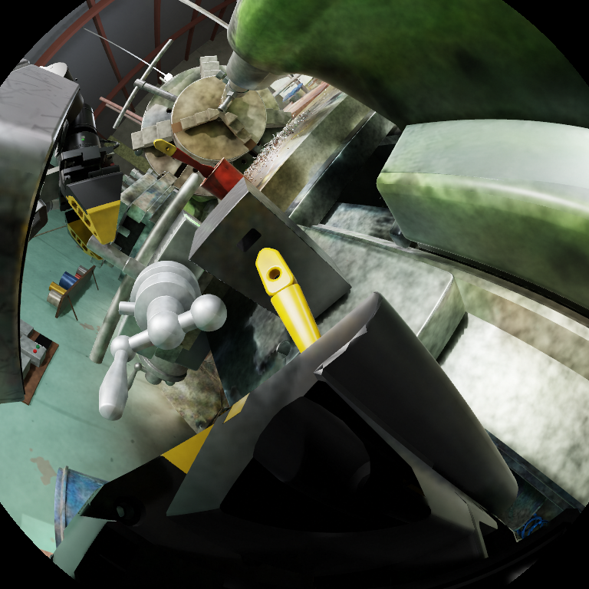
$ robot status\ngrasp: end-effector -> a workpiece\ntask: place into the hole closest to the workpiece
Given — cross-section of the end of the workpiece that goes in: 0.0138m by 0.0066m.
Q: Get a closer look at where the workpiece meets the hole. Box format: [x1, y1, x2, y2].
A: [190, 200, 330, 340]
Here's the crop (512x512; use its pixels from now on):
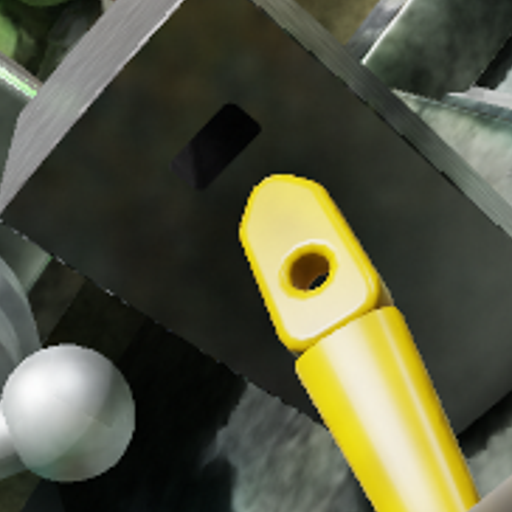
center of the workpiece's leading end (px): (272, 189)
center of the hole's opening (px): (214, 147)
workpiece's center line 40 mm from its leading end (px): (393, 431)
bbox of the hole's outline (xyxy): [165, 99, 264, 193]
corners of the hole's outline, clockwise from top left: (229, 99), (264, 127), (201, 193), (165, 167)
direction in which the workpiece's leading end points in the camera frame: [-0.40, -0.76, 0.51]
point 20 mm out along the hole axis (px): (227, 210)
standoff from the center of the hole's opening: 19 mm
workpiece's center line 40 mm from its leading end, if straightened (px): (330, 378)
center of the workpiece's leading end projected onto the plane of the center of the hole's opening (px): (255, 133)
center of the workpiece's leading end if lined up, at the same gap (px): (226, 205)
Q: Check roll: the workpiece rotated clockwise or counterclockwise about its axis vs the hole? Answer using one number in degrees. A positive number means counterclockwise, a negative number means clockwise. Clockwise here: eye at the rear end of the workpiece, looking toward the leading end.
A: -16
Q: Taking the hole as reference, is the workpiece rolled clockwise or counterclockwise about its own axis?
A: clockwise
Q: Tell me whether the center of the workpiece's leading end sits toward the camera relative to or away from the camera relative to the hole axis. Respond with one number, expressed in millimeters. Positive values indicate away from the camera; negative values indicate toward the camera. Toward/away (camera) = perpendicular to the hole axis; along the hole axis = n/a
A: -1
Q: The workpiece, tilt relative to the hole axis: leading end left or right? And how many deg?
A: left, 8°
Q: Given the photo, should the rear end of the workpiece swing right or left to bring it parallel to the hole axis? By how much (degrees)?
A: left, 8°
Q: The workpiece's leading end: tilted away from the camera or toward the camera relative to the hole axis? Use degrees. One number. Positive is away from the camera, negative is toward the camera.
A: -17
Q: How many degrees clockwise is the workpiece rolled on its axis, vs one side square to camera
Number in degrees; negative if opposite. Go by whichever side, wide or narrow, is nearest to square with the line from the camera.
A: -8
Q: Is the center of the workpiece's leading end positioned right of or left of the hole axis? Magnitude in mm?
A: right, 7 mm
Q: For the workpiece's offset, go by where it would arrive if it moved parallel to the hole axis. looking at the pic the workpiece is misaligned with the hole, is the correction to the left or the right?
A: to the left
